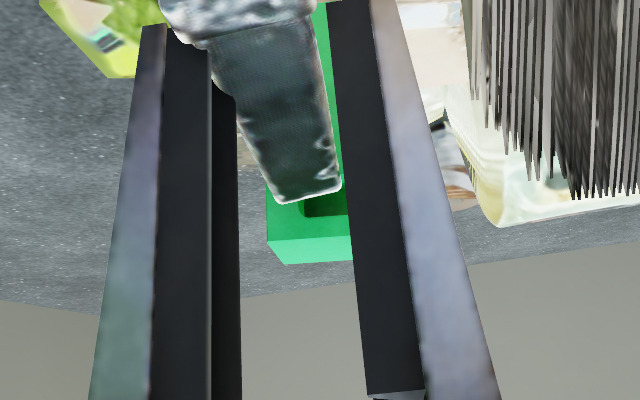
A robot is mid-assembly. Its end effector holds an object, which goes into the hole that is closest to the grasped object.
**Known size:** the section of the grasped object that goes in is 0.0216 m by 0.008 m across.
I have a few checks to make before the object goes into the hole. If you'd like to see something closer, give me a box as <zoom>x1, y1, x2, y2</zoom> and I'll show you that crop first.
<zoom>220, 60, 460, 300</zoom>
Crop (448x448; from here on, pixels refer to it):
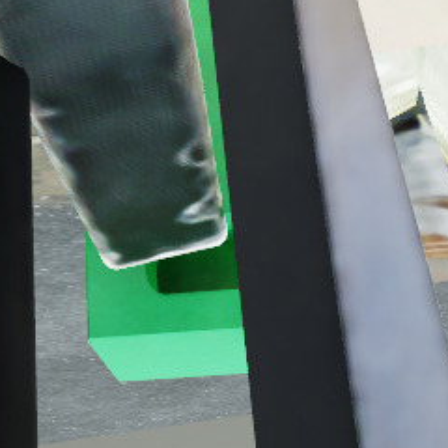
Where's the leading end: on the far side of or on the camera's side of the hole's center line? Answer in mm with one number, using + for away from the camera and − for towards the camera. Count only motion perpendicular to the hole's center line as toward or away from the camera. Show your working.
Leading end at (165, 240), hole at (224, 251)
Gap along the axis ≈ 2.4 mm
Pushed straight in, it lands at (166, 244)
Its miss has a component of 22.2 px away from the camera
Scale that way ≈ 5.52 px/mm
Offset = 22.2 / 5.52 = 4.0 mm
=> 4.0
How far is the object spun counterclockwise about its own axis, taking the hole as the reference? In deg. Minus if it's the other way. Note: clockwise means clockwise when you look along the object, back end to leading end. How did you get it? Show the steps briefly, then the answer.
Across its leading end, its midline runs from (105, 254) to (225, 225)
Matched to the hole, that would run from (104, 245) to (226, 235)
So it's rolled about 10° counterclockwise
=> 10
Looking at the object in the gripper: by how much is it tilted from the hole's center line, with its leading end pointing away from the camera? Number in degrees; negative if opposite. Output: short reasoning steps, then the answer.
Leading end at (165, 240)
50 mm back along its center line: (117, 107)
If it were straight, that would be at (119, 115)
The difference has a component of 7.3 px away from the camera
At about 7.09 px/mm, that's 7.3 / 7.09 = 1.0 mm
Its back end leans asin(1.0 / 50) = 1° that way, so its leading end points towards the camera
=> -1
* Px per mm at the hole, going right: 5.9
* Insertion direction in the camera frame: [0.10, 0.30, 0.95]
